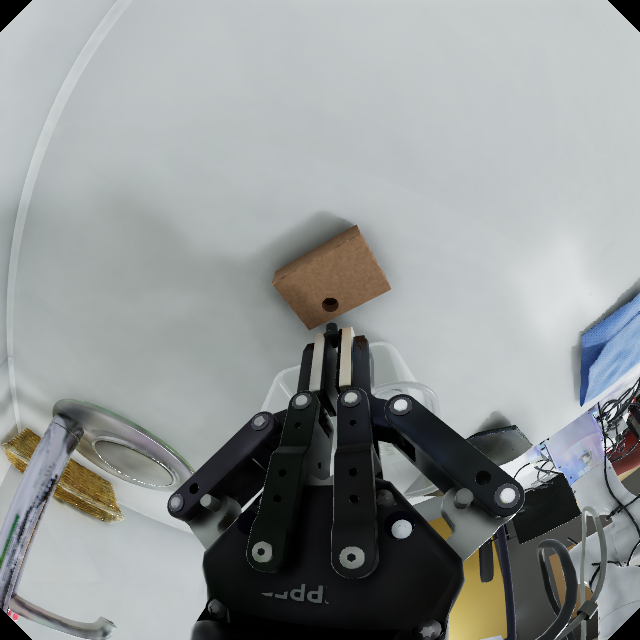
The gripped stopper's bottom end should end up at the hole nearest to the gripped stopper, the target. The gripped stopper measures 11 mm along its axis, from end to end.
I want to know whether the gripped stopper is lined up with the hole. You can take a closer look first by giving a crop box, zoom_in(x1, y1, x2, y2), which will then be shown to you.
zoom_in(290, 270, 390, 370)
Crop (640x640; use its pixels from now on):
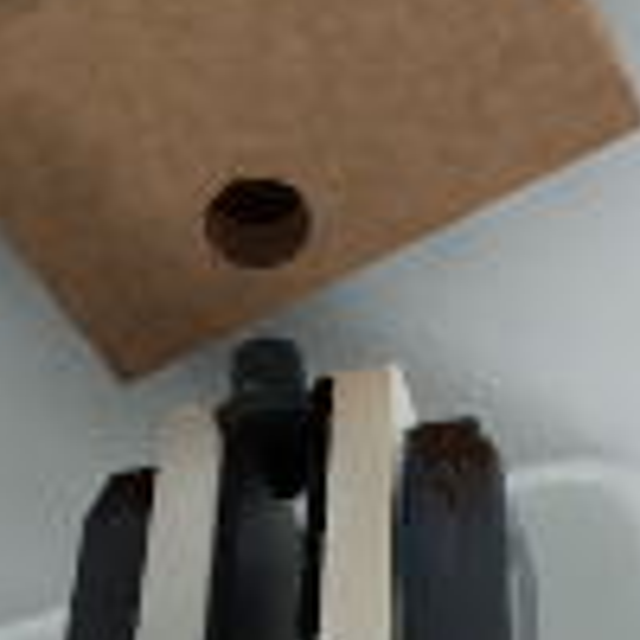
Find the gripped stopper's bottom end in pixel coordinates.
(264, 357)
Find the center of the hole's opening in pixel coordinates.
(257, 224)
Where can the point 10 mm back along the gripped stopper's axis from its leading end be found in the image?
(274, 449)
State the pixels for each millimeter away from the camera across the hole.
10.3
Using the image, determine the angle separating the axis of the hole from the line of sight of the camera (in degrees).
32°
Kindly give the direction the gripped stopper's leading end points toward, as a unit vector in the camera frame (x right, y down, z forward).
[-0.05, -0.68, 0.74]
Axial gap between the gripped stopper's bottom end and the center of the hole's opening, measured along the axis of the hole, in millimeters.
11.8 mm
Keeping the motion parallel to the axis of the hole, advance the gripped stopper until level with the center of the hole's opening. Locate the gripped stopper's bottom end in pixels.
(259, 273)
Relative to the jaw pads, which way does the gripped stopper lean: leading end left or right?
left
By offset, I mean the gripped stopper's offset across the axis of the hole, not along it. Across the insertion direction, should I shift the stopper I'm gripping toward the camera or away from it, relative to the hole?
I should shift it toward the camera.
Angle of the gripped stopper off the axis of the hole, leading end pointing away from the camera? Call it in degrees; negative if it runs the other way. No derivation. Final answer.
-8
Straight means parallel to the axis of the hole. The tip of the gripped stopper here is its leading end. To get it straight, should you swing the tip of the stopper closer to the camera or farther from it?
farther
